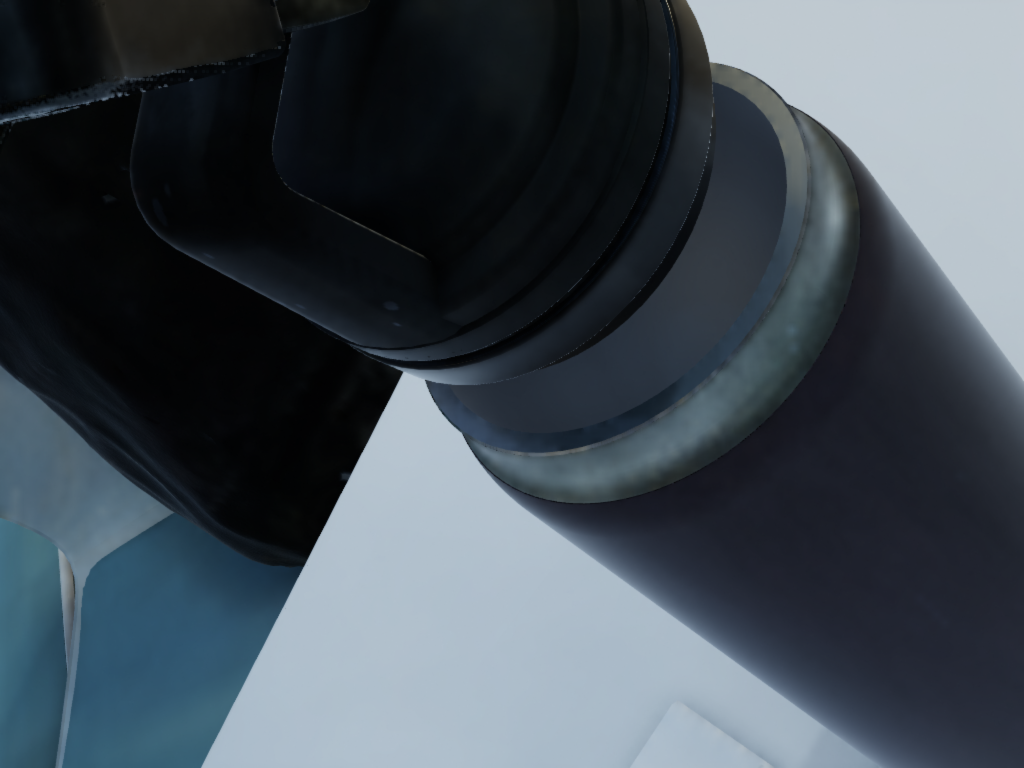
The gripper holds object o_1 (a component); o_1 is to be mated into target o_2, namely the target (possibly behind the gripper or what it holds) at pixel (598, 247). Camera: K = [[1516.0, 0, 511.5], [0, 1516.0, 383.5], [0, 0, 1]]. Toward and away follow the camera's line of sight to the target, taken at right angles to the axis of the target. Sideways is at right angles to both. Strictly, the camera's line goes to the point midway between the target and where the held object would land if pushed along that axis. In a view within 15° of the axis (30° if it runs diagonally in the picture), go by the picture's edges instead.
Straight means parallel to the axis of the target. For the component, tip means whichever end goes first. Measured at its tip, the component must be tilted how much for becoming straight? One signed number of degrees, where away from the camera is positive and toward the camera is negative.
-11°
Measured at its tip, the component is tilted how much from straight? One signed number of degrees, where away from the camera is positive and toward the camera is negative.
+11°
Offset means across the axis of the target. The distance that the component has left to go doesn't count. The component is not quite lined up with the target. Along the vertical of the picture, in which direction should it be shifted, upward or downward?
Downward
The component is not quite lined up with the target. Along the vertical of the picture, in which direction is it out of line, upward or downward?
Upward
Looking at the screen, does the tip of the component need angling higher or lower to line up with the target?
Lower
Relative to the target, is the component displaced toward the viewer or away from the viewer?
Away from the viewer
